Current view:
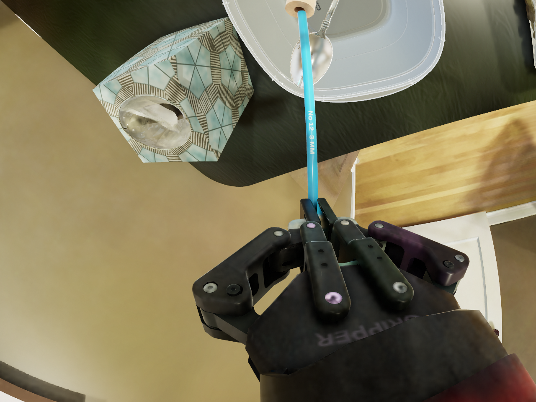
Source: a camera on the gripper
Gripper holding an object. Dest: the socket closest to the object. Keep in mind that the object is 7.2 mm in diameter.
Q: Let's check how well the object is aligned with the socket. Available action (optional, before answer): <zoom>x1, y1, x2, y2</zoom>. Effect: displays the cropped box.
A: <zoom>260, 0, 360, 100</zoom>
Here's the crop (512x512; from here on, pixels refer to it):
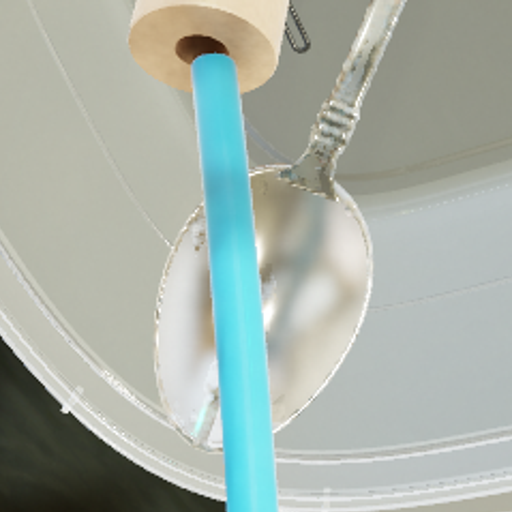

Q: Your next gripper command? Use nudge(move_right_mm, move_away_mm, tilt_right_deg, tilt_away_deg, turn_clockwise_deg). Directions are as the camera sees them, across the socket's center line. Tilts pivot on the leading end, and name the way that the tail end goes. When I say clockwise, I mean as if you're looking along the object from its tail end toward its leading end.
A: nudge(-2.1, -1.3, -13, -2, 0)

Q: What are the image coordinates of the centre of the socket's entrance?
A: (201, 51)

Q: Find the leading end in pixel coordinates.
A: (213, 63)

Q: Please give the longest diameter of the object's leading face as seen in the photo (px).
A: 46 px

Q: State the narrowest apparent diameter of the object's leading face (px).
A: 26 px

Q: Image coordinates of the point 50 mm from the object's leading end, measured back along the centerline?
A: (239, 327)

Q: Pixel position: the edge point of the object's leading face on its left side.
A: (190, 62)

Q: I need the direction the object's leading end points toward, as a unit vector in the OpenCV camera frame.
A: [-0.03, -0.99, -0.12]

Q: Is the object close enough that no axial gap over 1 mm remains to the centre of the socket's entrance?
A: yes

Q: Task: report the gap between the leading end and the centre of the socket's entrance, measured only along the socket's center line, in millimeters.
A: 0.9 mm

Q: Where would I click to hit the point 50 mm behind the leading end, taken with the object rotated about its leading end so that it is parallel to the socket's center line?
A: (159, 313)

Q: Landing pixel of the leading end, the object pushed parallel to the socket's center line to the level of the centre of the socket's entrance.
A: (213, 59)
